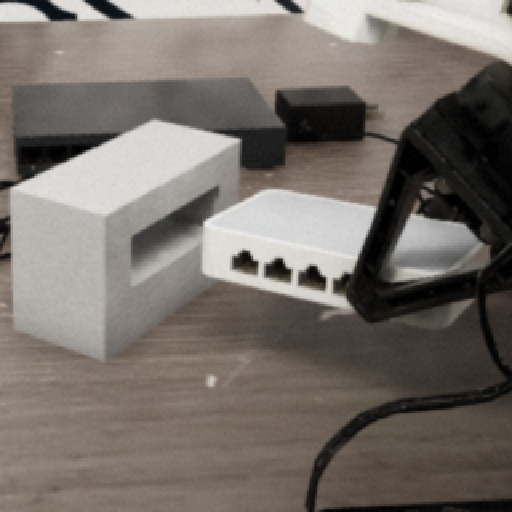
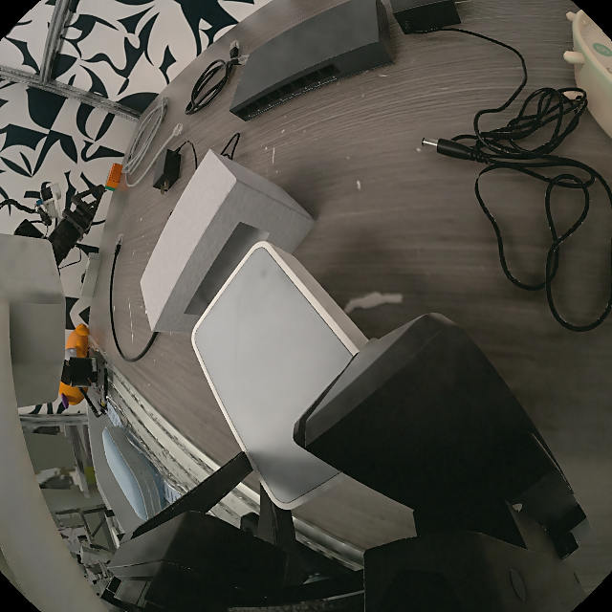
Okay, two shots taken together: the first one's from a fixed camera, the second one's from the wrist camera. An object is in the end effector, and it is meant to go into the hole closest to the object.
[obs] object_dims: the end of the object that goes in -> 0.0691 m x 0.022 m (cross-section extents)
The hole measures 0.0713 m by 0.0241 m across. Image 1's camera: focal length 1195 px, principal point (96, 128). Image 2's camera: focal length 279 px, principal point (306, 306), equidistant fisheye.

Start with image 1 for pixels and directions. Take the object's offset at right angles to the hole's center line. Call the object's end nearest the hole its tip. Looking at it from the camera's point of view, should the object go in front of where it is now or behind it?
front
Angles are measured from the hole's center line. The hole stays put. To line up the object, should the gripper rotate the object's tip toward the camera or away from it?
Rotate the tip 2° away from the camera.
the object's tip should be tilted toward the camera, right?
no
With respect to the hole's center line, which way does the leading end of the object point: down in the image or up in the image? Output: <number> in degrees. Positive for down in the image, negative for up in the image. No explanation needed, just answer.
3
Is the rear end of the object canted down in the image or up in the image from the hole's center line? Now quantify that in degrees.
3° up
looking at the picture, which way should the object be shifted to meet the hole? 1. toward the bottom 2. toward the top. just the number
1
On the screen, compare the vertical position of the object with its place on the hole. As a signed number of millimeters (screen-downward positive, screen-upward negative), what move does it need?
+9 mm
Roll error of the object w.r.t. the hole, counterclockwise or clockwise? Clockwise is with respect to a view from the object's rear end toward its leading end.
clockwise
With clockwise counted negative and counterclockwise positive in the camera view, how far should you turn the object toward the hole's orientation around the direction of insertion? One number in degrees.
+6°
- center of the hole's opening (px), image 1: (177, 234)
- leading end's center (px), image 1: (233, 228)
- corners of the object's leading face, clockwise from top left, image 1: (200, 222), (265, 188), (262, 234), (198, 271)
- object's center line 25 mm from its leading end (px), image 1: (286, 239)
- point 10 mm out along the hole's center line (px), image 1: (196, 239)
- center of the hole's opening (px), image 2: (224, 274)
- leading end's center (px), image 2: (235, 293)
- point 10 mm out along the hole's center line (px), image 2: (229, 286)
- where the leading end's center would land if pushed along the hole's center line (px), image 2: (220, 264)
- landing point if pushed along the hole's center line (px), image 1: (185, 215)
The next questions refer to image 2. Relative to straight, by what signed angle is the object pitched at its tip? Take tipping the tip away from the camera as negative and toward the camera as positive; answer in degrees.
-3°
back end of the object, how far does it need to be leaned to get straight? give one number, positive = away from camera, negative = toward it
+3°
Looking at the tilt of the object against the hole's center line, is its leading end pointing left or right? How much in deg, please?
1° left
